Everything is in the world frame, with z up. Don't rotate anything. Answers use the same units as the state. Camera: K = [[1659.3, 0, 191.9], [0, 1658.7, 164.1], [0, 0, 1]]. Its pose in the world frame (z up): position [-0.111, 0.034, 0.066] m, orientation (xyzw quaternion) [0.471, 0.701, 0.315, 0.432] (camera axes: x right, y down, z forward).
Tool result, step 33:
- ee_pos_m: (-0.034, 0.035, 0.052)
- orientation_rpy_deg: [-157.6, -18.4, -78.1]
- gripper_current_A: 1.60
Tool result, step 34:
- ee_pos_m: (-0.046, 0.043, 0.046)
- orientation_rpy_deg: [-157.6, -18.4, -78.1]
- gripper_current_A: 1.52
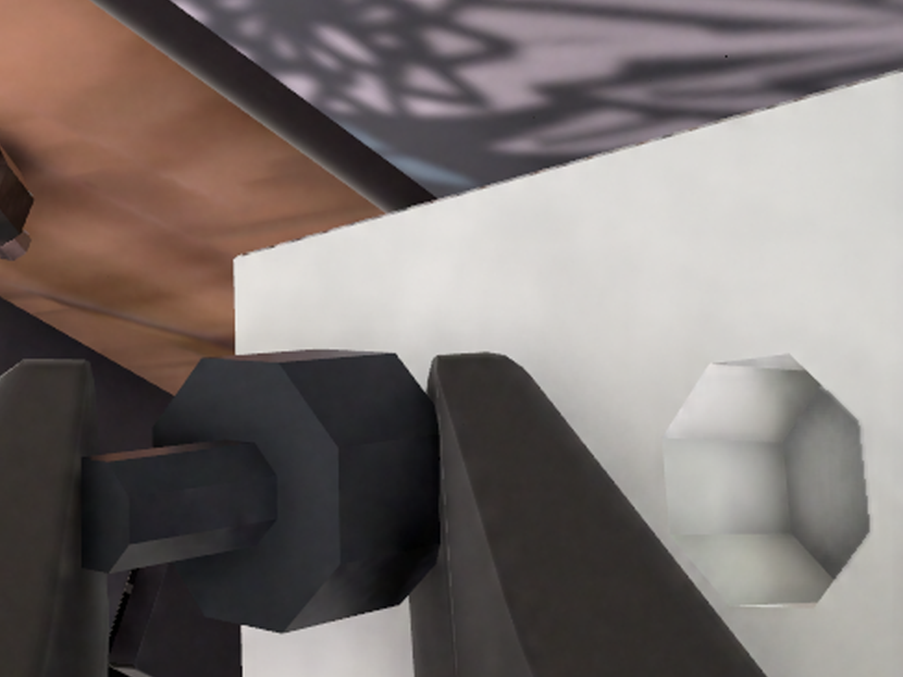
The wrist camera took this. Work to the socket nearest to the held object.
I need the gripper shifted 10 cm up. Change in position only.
(0.000, 0.000, 0.100)
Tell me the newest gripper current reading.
1.52 A
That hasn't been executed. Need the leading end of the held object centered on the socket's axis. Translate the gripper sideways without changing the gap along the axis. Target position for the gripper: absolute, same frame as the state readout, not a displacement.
(-0.048, 0.044, 0.046)
